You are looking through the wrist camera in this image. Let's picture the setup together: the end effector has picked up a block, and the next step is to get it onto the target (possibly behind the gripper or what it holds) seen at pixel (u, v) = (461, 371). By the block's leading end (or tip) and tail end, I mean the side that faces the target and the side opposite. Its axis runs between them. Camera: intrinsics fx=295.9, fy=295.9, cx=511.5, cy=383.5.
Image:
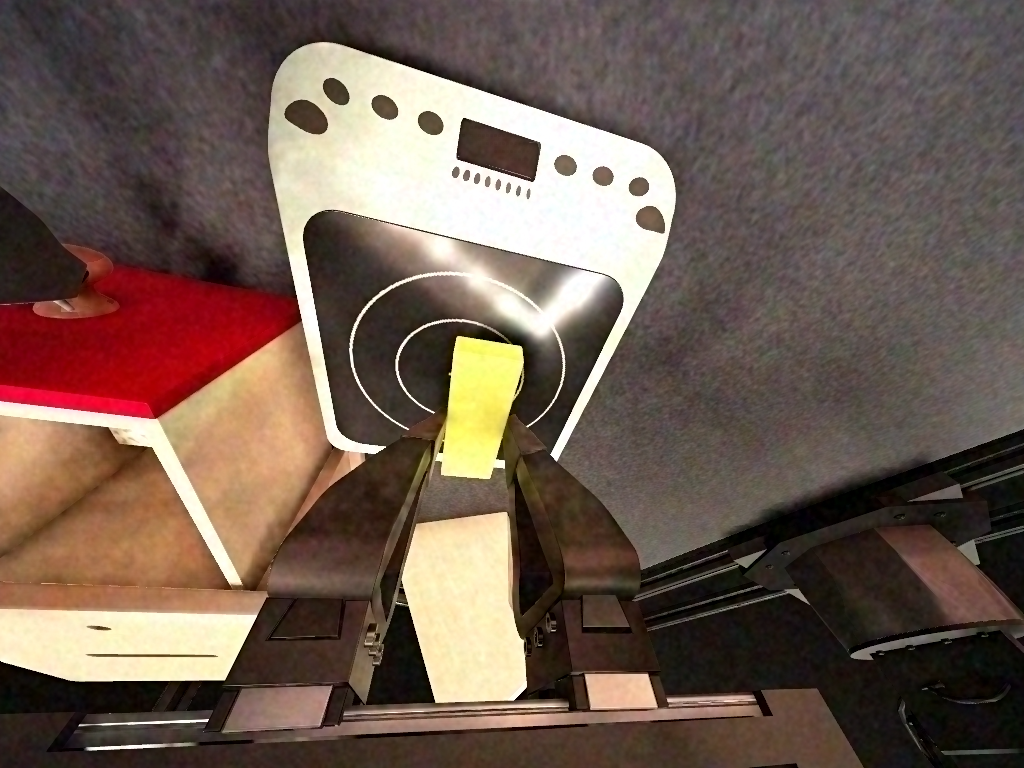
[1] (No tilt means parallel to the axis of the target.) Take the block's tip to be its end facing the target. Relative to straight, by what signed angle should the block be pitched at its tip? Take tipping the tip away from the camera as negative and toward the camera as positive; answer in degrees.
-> -1.6°
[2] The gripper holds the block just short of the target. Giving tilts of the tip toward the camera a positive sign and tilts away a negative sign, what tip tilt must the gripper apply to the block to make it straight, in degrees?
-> -1.6°
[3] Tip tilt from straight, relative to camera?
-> 1.6° toward the camera.
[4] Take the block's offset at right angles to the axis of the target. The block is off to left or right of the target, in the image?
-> Right
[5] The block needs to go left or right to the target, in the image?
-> Left
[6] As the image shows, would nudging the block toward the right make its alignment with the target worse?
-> Yes
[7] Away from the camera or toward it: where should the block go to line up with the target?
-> Toward it
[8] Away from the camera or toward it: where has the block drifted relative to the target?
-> Away from it
